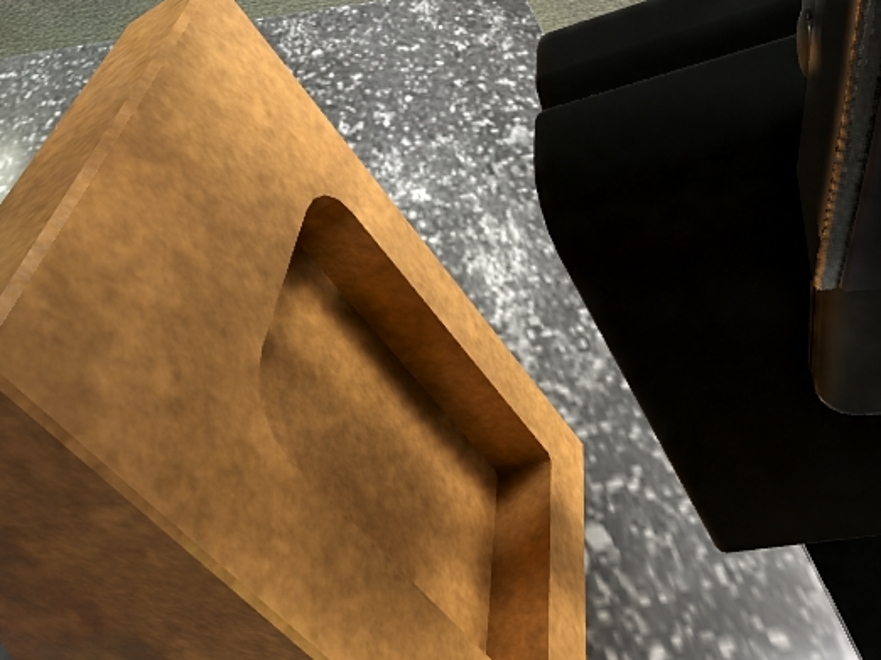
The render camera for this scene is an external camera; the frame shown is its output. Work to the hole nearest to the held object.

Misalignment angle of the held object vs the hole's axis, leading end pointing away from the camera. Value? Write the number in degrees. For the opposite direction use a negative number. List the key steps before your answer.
If it were straight, the held object would be seen about 75° from end-on
It's seen about 79° from end-on
Its rear end leans 79 - 75 = 4° farther from the camera, so its leading end points closer to the camera
So: -4
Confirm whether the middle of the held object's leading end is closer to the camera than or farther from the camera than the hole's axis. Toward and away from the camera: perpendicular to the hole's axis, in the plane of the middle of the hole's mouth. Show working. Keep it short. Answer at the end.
Leading end at (624, 287), hole at (431, 439)
Gap along the axis ≈ 28.7 mm
Pushed straight in, it lands at (440, 357)
Its miss has a component of 36.7 px farther from the camera
Scale that way ≈ 3.25 px/mm
Offset = 36.7 / 3.25 = 11.3 mm
So: Farther
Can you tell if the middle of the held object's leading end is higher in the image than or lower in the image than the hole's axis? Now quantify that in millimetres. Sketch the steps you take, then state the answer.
Leading end at (624, 287), hole at (431, 439)
Gap along the axis ≈ 28.7 mm
Pushed straight in, it lands at (440, 357)
Its miss has a component of 73.5 px up in the image
Scale that way ≈ 7.29 px/mm
Offset = 73.5 / 7.29 = 10.1 mm
So: Higher, 10.1 mm
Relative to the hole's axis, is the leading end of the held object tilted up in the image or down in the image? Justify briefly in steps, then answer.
Leading end at (624, 287)
20 mm back along its center line: (780, 241)
If it were straight, that would be at (774, 229)
The difference has a component of 13.3 px down in the image
At about 8.17 px/mm, that's 13.3 / 8.17 = 1.6 mm
Its rear end leans asin(1.6 / 20) = 5° that way, so its leading end points up in the image
So: Up
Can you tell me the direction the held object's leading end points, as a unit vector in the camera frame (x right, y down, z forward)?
[-0.87, 0.29, 0.40]
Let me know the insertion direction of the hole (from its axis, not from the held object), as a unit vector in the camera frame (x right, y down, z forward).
[-0.81, 0.37, 0.45]
